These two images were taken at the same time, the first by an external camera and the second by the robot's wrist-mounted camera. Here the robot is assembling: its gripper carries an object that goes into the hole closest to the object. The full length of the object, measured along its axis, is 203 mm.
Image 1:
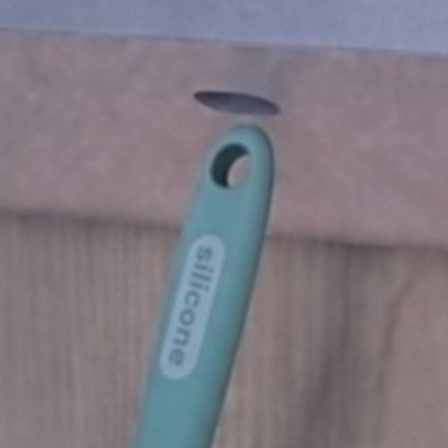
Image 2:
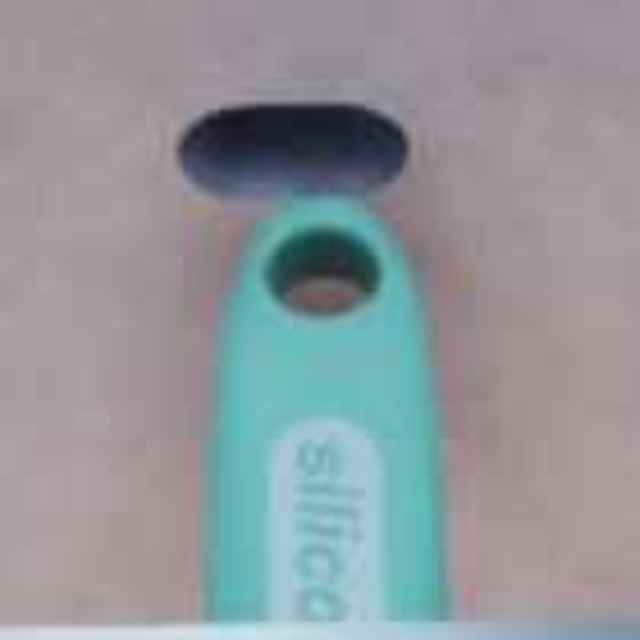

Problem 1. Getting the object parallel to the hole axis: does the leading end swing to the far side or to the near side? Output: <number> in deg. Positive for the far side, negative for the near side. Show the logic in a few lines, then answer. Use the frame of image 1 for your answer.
If it were straight, the object would be seen about 72° from end-on
It's seen about 76° from end-on
Its back end leans 76 - 72 = 4° to the far side, so its leading end points to the near side
So: 4
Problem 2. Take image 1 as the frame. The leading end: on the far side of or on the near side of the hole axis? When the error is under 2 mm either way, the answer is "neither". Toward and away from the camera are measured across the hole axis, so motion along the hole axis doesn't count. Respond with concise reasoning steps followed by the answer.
Image 1: leading end at (250, 125), hole at (236, 103)
Image 2: leading end at (322, 206), hole at (292, 153)
Let g be the gap along the axis, d the offset away from image 1's camera, and s the offset to the right in image 1
s ≈ 3.2 mm
In image 1 it looks 2.8 mm out along the axis: 0.95 g + 0.32 d = 2.8
In image 2 it looks 2.0 mm across the axis (right is positive): -0.56 d + 0.83 s = 2.0
Solving: g = 2.6 mm, d = 1.2 mm
So: neither
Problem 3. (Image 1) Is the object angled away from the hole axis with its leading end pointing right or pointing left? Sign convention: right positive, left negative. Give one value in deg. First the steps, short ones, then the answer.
Leading end at (250, 125)
50 mm back along its center line: (178, 418)
If it were straight, that would be at (166, 410)
The difference has a component of 14.6 px right
At about 6.24 px/mm, that's 14.6 / 6.24 = 2.3 mm
Its back end leans asin(2.3 / 50) = 3° that way, so its leading end points left
So: -3
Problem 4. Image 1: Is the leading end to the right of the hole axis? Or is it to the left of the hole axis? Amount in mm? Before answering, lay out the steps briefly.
Leading end at (250, 125), hole at (236, 103)
Gap along the axis ≈ 2.6 mm
Pushed straight in, it lands at (254, 110)
Its miss has a component of 19.2 px right
Scale that way ≈ 6.1 px/mm
Offset = 19.2 / 6.1 = 3.1 mm
So: 3.1 mm right
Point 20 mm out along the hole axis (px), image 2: (295, 371)
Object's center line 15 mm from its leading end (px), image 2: (324, 383)
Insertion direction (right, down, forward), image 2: [-0.02, -0.73, 0.68]
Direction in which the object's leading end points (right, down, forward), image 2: [-0.01, -0.79, 0.61]
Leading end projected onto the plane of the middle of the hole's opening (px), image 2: (322, 180)
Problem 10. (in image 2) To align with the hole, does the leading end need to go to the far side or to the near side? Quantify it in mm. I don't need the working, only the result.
2.7 mm to the near side
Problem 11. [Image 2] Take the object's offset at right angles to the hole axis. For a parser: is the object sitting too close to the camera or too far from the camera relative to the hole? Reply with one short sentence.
It is too far from the camera.
